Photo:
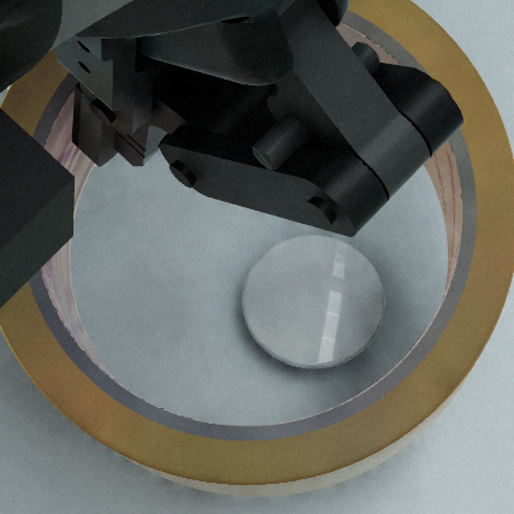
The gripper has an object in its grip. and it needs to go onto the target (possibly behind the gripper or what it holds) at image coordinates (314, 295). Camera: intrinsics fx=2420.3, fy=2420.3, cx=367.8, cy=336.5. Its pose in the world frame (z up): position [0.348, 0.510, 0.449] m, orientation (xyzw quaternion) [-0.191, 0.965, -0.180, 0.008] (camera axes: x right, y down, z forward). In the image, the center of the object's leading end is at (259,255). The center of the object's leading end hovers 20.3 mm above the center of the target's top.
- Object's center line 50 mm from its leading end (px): (249,217)
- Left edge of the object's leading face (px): (18,242)
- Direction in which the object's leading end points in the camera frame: [-0.01, 0.10, 0.99]
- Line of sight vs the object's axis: 8.1°
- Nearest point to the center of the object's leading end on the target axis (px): (317,257)
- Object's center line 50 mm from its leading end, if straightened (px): (262,148)
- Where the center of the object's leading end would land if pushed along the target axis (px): (257,293)

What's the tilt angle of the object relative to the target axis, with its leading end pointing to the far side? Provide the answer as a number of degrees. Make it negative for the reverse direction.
+14.7

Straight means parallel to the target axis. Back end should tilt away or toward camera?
away

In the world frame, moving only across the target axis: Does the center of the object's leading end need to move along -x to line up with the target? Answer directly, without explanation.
Yes

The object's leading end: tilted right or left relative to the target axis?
Right

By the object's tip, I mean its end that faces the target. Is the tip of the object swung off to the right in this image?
Yes.

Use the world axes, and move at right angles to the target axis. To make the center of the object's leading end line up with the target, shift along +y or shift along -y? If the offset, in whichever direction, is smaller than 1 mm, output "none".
-y

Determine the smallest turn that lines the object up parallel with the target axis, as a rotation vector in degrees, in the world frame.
[14, 3, 0]

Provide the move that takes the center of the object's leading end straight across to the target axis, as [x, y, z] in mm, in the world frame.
[-10.7, -4.2, 0.0]

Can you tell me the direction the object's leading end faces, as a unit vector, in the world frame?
[0.05, -0.25, -0.97]
